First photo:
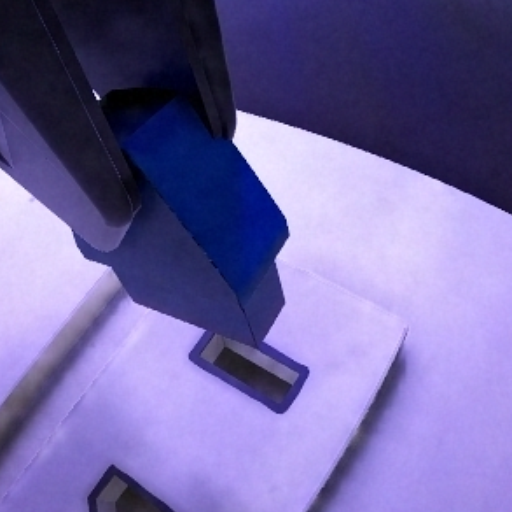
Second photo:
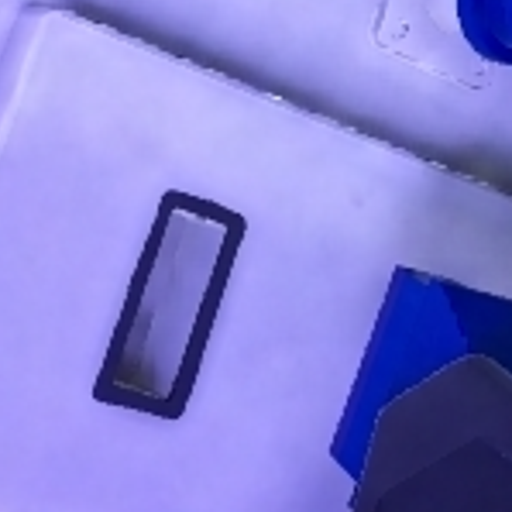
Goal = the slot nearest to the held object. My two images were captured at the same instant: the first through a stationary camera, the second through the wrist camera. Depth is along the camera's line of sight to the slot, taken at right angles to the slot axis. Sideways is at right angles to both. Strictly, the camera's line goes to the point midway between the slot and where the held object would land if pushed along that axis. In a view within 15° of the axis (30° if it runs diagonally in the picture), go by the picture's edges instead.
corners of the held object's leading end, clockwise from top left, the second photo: [396, 263], [458, 280], [390, 467], [327, 453]
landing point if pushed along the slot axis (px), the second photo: [218, 312]
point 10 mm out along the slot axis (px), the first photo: [243, 344]
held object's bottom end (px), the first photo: [204, 302]
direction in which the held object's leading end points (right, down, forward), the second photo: [-0.43, -0.17, 0.89]
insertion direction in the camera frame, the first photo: [0.22, 0.50, 0.84]
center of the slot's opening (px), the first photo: [248, 364]
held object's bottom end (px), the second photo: [393, 366]
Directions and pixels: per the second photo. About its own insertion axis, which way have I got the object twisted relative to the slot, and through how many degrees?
Counterclockwise, through 5 degrees.
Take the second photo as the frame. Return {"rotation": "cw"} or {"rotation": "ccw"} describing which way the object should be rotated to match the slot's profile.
{"rotation": "cw"}
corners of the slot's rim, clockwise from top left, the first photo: [218, 326], [301, 372], [280, 405], [197, 355]
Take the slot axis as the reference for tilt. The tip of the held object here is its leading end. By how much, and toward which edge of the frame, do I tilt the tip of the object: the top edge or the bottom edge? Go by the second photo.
12° toward the bottom edge
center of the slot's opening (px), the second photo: [172, 304]
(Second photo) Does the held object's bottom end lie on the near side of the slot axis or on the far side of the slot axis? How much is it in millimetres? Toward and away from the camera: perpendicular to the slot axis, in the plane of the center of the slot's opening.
far side, 5 mm
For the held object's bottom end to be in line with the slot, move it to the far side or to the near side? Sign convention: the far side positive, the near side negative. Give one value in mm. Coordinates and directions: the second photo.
-5
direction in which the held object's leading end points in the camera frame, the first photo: [0.32, 0.64, 0.70]
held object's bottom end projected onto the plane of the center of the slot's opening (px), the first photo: [235, 388]
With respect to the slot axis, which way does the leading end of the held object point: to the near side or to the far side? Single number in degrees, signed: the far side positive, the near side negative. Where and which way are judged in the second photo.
5
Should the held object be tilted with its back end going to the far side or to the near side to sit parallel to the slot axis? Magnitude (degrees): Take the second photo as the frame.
far side, 5°
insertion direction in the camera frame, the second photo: [-0.57, -0.01, 0.82]
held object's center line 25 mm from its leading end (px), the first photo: [118, 116]
